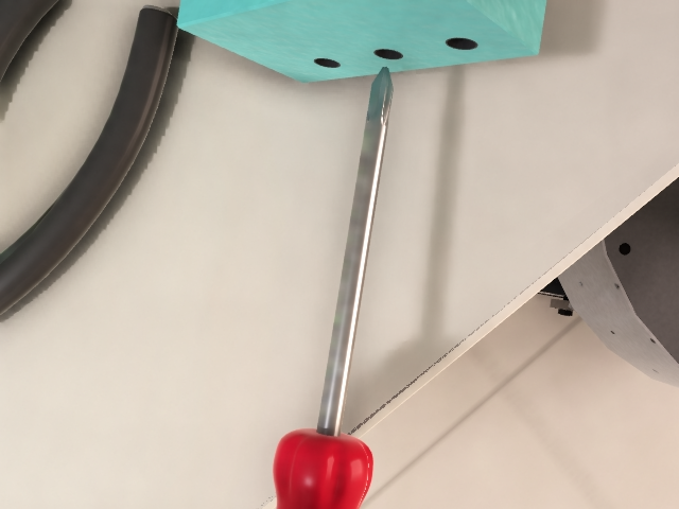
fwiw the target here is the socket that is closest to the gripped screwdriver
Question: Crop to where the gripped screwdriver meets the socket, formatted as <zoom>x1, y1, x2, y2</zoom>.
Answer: <zoom>280, 10, 490, 220</zoom>
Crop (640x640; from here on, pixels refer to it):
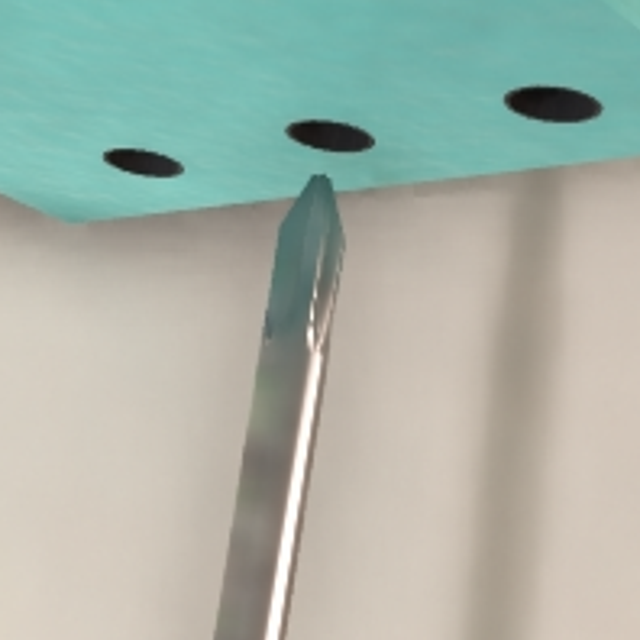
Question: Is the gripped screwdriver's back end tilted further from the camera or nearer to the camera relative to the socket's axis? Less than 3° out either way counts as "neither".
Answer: nearer
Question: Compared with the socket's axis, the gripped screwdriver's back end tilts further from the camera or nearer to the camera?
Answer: nearer
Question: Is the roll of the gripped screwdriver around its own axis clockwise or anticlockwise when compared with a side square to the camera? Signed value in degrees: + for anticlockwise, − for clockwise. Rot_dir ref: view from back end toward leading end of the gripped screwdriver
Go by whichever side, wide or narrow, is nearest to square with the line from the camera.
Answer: +30
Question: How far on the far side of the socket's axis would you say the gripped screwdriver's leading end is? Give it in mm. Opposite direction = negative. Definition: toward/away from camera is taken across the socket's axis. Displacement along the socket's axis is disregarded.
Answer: -1.9
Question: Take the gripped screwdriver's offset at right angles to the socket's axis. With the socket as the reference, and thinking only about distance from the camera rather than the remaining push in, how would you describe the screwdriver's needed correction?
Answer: Further from the camera
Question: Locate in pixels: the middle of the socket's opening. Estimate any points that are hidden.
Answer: (329, 136)
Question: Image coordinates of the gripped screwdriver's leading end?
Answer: (321, 176)
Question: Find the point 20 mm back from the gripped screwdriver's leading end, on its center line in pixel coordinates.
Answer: (285, 406)
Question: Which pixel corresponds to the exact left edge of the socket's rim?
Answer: (289, 130)
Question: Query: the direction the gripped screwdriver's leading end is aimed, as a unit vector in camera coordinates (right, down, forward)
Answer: [0.16, -0.98, 0.12]
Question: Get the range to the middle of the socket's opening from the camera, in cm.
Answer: 17.8 cm
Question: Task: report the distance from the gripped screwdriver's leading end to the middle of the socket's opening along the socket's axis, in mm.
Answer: 4.1
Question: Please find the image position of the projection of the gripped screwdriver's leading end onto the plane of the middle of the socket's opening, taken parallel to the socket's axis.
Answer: (329, 128)
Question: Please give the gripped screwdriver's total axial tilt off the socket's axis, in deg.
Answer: 5
